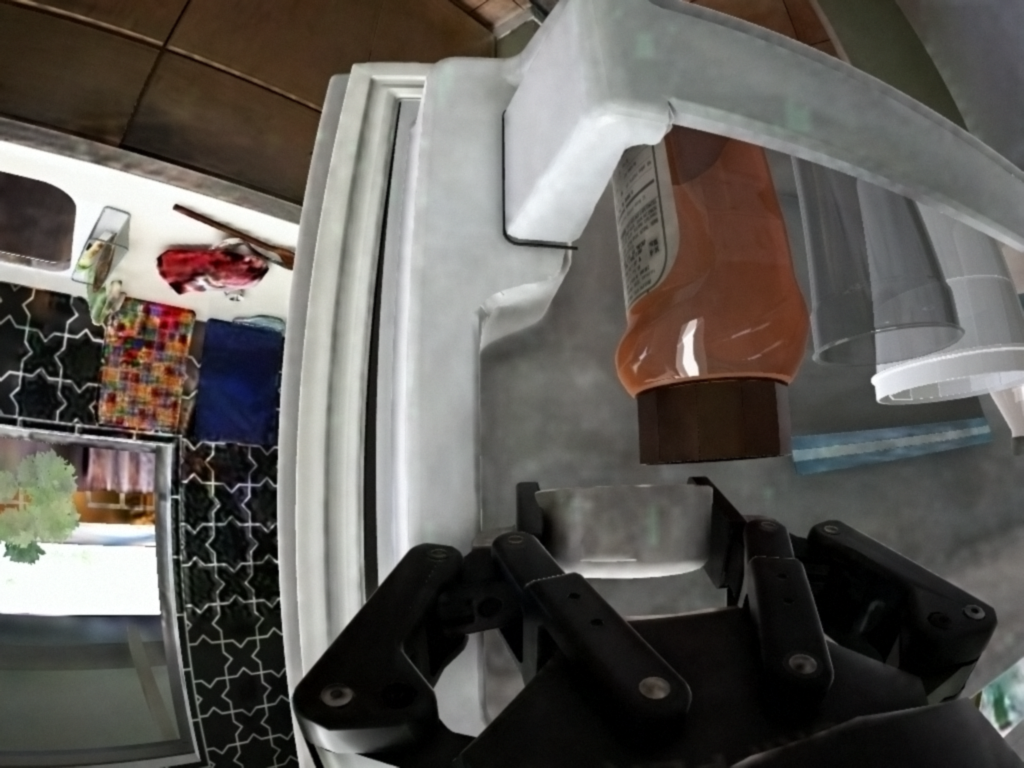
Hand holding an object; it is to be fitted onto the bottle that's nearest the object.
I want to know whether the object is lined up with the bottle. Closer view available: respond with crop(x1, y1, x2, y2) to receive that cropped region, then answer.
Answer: crop(340, 248, 860, 768)
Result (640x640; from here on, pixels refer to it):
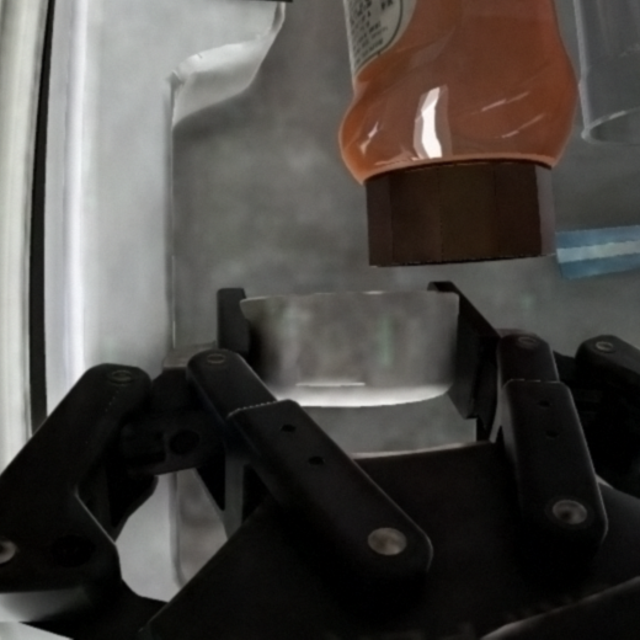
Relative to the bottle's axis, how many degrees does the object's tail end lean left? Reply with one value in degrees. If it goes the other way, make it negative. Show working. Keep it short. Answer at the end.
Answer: Leading end at [349, 299]
20 mm back along its center line: [349, 380]
If it were straight, that would be at [350, 379]
The difference has a component of 0.4 px right
At about 4.03 px/mm, that's 0.4 / 4.03 = 0.1 mm
Its tail end leans asin(0.1 / 20) = 0° that way
=> 0
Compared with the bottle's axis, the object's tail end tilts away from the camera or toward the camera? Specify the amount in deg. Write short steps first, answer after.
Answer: If it were straight, the object would be seen about 92° from end-on
It's seen about 87° from end-on
Its tail end leans 92 - 87 = 5° toward the camera, so its leading end points away from the camera
=> Toward, 5°
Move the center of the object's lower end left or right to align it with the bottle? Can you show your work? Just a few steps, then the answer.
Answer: Leading end at [349, 299], bottle at [461, 262]
Gap along the axis ≈ 7.8 mm
Pushed straight on, it lands at [348, 268]
Its miss has a component of 113.9 px left
Scale that way ≈ 4.0 px/mm
Offset = 113.9 / 4.0 = 28.5 mm
=> Right
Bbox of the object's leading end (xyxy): [239, 290, 458, 305]
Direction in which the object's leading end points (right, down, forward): [0.01, -0.96, 0.27]
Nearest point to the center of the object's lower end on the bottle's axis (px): [462, 293]
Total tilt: 6°
